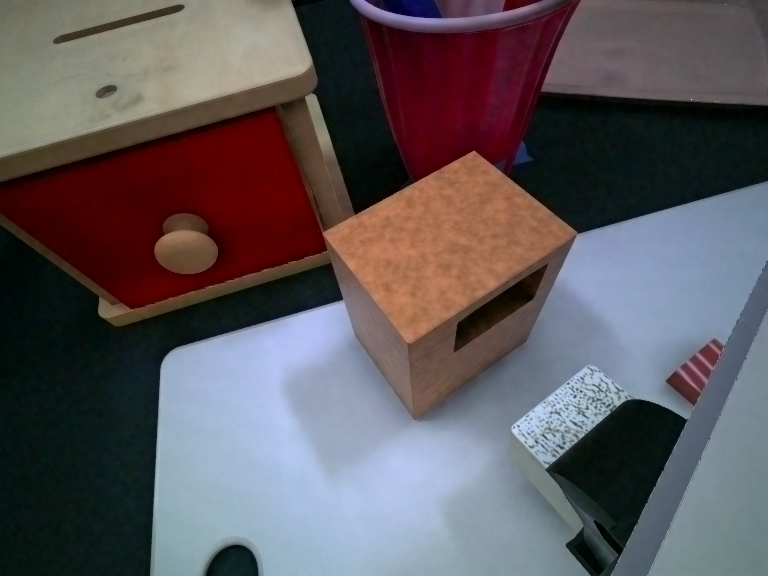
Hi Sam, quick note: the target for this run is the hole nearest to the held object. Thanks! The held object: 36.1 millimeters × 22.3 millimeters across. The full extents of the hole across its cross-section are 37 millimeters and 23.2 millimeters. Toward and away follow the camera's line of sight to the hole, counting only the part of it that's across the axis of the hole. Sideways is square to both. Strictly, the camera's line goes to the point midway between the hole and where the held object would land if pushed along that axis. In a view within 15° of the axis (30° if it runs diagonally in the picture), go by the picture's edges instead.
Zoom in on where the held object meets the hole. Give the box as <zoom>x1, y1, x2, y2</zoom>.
<zoom>360, 236, 700, 576</zoom>
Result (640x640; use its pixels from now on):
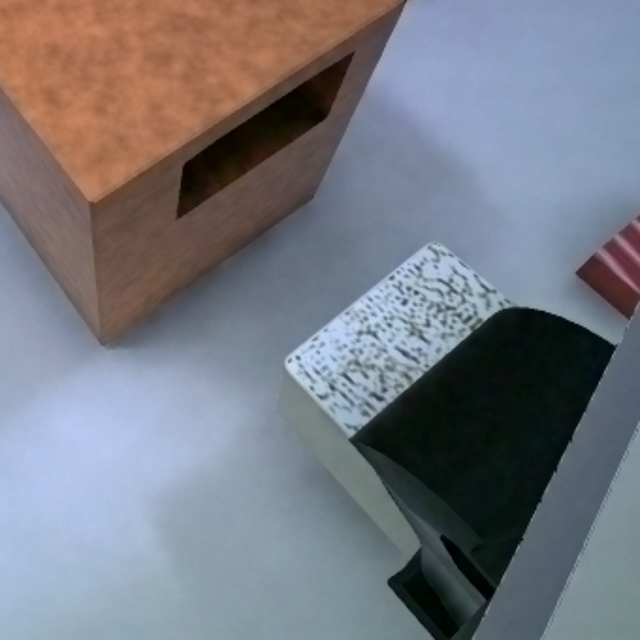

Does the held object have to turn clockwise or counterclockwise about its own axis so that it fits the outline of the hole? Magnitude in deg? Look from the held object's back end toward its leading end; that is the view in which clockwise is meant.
counterclockwise, 1°

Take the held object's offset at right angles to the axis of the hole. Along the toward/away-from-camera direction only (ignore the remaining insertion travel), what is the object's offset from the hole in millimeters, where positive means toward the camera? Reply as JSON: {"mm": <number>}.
{"mm": -16.6}

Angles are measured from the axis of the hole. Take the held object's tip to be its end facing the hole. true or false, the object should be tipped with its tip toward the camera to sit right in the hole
true

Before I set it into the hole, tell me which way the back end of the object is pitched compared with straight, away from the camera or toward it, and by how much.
Toward the camera by 8°

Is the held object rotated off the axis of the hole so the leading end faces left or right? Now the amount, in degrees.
left, 5°

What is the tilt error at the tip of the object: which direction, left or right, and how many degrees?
Left, 5°

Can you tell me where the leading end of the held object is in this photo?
[350, 323]

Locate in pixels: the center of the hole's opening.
[262, 137]

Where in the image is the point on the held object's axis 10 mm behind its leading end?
[397, 368]

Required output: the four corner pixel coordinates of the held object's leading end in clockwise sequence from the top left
[279, 360], [434, 236], [410, 293], [271, 407]

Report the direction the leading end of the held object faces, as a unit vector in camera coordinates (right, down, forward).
[-0.55, -0.58, 0.61]

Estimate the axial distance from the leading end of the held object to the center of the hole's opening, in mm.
30.6 mm
